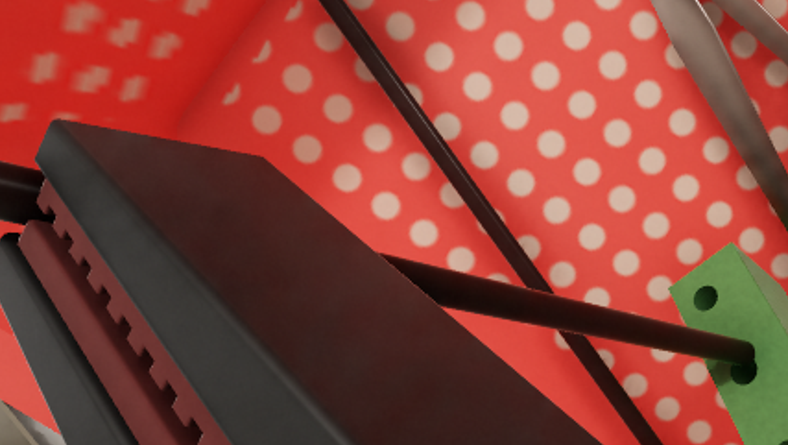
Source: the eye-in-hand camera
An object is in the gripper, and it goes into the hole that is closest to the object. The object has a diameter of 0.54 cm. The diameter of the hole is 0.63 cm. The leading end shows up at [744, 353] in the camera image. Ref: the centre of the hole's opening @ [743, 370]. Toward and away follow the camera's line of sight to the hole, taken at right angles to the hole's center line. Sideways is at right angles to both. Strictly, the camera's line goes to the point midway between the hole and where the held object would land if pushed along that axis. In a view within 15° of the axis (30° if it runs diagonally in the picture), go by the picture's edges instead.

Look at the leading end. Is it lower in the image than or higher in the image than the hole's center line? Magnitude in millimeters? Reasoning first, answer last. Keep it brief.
Leading end at [744, 353], hole at [743, 370]
Gap along the axis ≈ 0.7 mm
Pushed straight in, it lands at [746, 354]
Its miss has a component of 14.5 px up in the image
Scale that way ≈ 4.73 px/mm
Offset = 14.5 / 4.73 = 3.1 mm
So: 3.1 mm higher

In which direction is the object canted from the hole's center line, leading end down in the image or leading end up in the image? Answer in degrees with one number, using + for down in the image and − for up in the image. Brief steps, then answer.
Leading end at [744, 353]
50 mm back along its center line: [584, 318]
If it were straight, that would be at [609, 260]
The difference has a component of 61.8 px down in the image
At about 6.01 px/mm, that's 61.8 / 6.01 = 10.3 mm
Its rear end leans asin(10.3 / 50) = 12° that way, so its leading end points up in the image
So: -12

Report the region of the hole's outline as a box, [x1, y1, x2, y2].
[730, 355, 757, 385]

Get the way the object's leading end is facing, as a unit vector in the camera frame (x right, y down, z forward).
[0.68, 0.26, 0.68]
